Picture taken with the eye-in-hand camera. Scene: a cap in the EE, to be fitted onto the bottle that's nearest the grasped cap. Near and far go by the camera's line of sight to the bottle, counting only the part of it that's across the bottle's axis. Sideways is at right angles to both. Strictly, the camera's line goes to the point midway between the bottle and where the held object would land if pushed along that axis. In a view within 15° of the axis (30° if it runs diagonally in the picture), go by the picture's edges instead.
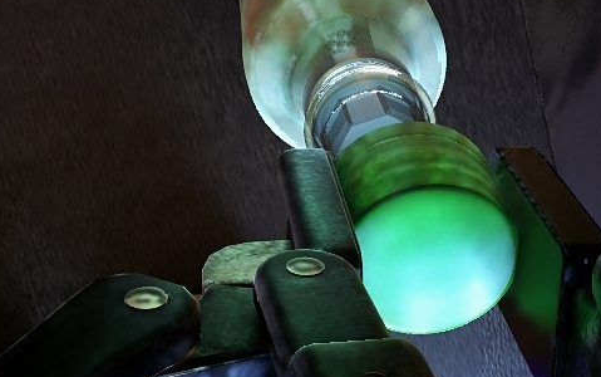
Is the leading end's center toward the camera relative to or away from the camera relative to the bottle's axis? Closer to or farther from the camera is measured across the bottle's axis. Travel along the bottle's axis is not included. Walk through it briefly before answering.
Leading end at (405, 194), bottle at (382, 161)
Gap along the axis ≈ 32.7 mm
Pushed straight on, it lands at (377, 125)
Its miss has a component of 35.5 px toward the camera
Scale that way ≈ 5.2 px/mm
Offset = 35.5 / 5.2 = 6.8 mm
Answer: toward
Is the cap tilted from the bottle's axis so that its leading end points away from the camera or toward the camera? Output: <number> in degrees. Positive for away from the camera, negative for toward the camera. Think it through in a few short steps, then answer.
Leading end at (405, 194)
10 mm back along its center line: (417, 232)
If it were straight, that would be at (416, 221)
The difference has a component of 10.8 px away from the camera
At about 6.39 px/mm, that's 10.8 / 6.39 = 1.7 mm
Its tail end leans asin(1.7 / 10) = 10° that way, so its leading end points toward the camera
Answer: -10
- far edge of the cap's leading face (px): (431, 259)
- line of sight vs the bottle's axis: 22°
